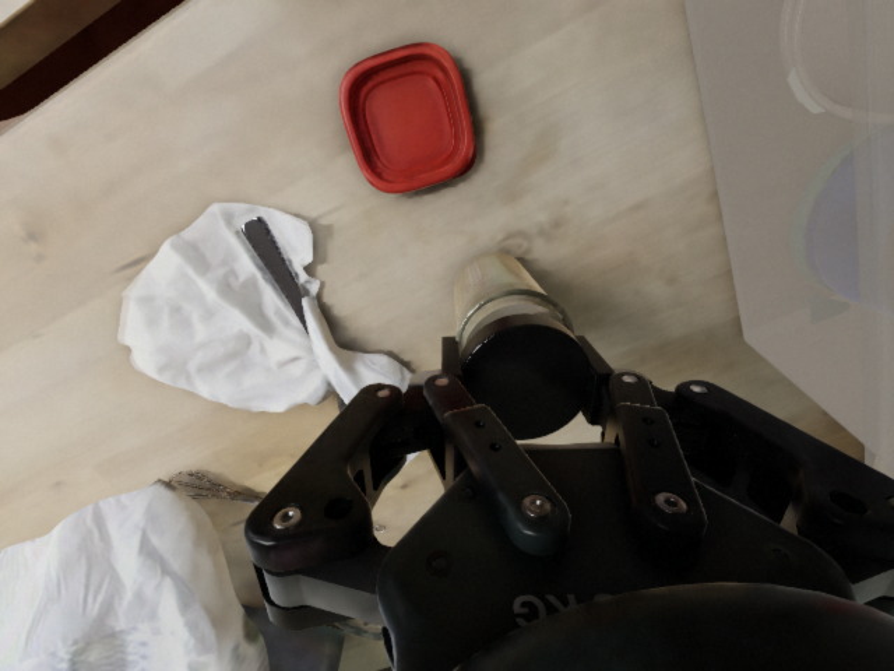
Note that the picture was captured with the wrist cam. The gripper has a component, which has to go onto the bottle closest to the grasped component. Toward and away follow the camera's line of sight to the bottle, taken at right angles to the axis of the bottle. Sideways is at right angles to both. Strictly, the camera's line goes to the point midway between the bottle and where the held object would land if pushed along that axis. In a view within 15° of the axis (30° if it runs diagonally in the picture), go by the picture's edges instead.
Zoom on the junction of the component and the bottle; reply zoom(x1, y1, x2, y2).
zoom(380, 220, 600, 440)
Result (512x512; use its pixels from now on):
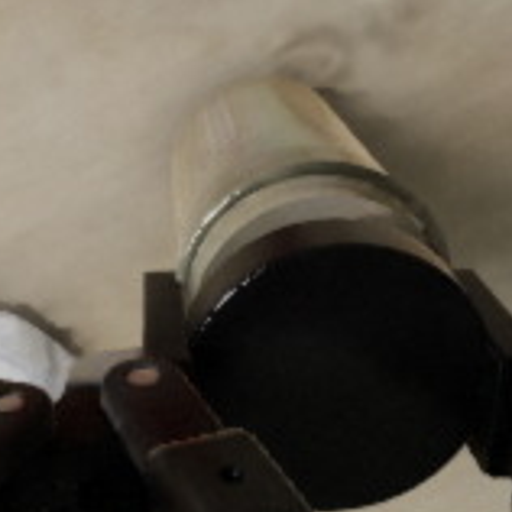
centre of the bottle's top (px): (322, 319)
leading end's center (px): (324, 354)
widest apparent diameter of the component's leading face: 295 px
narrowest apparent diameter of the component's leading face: 252 px
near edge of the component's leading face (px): (274, 228)
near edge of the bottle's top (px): (277, 204)
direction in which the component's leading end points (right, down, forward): [-0.01, -0.40, 0.92]
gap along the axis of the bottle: 0.0035 m
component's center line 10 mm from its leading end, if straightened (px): (335, 383)
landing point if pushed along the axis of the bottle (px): (320, 344)
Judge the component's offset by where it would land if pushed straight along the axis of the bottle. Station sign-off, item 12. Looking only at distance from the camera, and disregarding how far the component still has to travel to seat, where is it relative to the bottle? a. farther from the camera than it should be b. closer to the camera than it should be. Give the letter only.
a
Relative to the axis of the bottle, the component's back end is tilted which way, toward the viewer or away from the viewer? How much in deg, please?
away, 1 degree
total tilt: 1 degree
